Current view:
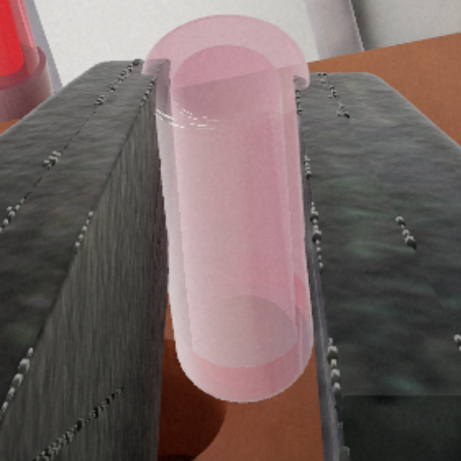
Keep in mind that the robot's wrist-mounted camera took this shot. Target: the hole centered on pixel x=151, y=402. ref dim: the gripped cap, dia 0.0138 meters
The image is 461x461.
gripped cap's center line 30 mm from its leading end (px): [229, 142]
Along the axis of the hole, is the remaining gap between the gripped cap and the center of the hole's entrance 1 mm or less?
no
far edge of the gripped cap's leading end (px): [235, 283]
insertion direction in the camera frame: [0.04, 0.76, 0.65]
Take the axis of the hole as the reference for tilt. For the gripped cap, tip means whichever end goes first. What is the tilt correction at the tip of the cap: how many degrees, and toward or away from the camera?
4° toward the camera
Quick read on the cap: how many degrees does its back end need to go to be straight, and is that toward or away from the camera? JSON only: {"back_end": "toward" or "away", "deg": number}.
{"back_end": "away", "deg": 4}
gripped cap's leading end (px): [244, 340]
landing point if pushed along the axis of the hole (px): [245, 361]
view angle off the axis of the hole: 33 degrees
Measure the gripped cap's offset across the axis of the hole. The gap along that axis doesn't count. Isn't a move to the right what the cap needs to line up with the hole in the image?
No
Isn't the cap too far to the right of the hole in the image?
Yes
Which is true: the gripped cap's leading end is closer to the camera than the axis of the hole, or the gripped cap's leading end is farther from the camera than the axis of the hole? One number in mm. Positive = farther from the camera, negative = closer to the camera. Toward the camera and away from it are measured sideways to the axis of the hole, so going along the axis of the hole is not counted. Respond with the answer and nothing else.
3.2
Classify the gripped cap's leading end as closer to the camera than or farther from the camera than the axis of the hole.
farther
